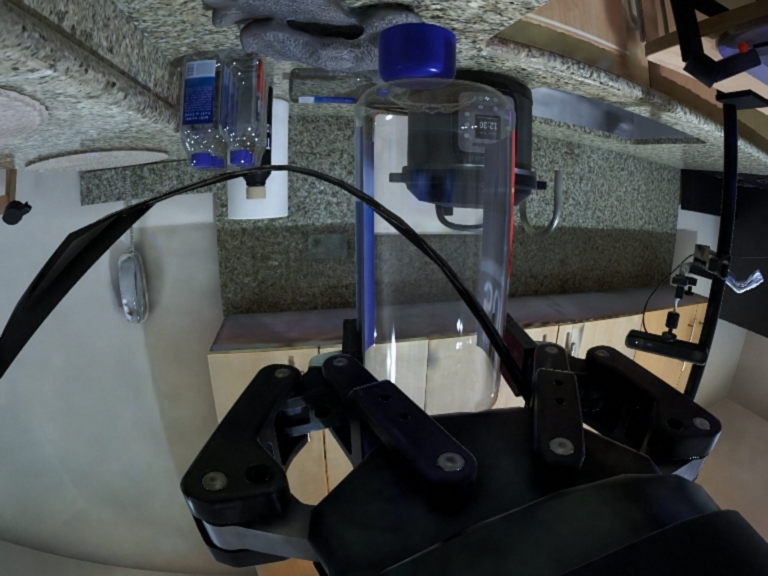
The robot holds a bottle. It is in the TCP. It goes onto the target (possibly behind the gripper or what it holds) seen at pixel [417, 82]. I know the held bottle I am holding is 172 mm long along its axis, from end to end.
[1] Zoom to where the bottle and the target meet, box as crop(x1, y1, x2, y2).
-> crop(260, 0, 600, 340)
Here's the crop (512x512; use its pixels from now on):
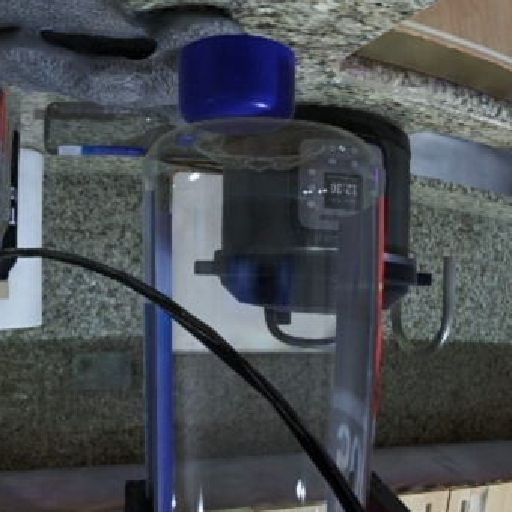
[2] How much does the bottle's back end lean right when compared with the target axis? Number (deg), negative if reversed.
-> 1
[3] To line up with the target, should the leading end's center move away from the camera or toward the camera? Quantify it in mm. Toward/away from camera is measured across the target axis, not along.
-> 6 mm toward
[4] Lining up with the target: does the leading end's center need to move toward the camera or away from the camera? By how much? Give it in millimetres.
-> 6 mm toward
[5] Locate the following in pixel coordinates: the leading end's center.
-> x=260, y=140
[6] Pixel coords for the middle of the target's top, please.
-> x=236, y=124
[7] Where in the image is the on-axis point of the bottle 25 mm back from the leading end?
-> x=260, y=228
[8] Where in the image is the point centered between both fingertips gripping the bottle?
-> x=249, y=499
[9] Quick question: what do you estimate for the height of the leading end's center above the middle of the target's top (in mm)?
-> 3
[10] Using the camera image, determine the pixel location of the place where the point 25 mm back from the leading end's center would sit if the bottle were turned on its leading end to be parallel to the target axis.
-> x=259, y=228
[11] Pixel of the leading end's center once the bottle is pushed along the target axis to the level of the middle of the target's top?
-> x=260, y=130
